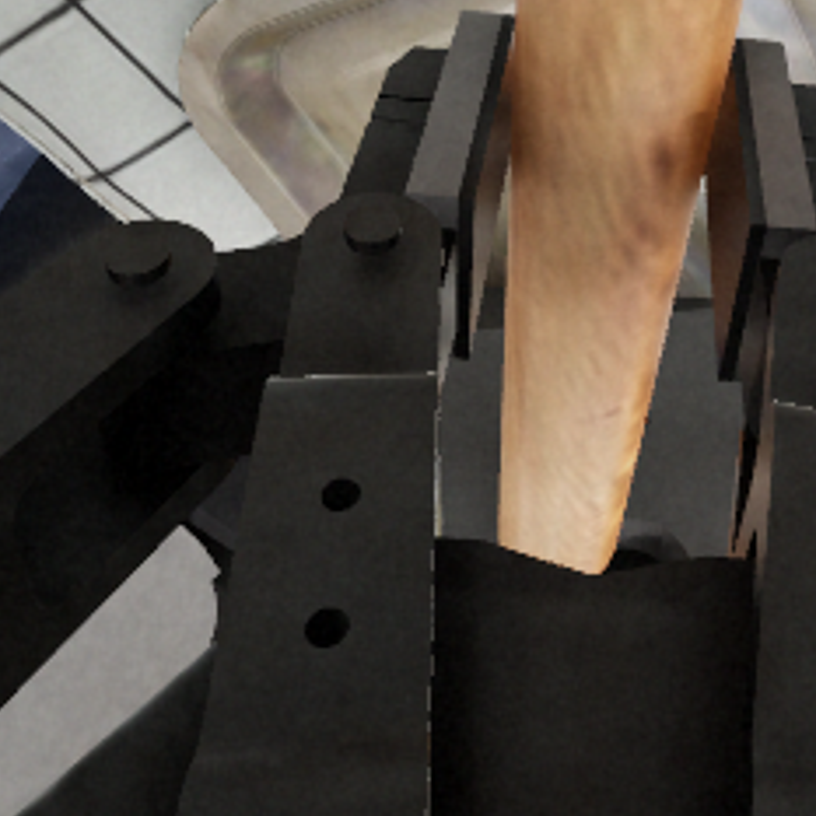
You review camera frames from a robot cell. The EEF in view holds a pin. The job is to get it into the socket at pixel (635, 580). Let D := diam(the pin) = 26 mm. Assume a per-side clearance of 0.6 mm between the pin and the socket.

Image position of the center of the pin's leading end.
x=558, y=530

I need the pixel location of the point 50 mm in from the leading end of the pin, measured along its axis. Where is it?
x=571, y=434

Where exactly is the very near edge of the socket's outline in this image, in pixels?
x=619, y=643

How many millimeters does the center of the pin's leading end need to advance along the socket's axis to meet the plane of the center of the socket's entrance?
14.0 mm

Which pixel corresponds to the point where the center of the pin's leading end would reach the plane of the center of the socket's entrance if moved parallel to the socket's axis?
x=554, y=552

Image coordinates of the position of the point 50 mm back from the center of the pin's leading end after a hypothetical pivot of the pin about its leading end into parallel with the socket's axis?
x=577, y=433

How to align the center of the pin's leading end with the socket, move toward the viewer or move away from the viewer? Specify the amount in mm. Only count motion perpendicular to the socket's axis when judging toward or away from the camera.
Toward, 0.8 mm

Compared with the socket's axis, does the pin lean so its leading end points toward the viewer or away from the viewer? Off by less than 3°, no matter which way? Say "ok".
ok

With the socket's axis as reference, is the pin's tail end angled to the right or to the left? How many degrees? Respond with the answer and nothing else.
Left, 1°

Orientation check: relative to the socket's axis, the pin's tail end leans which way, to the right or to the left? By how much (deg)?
Left, 1°
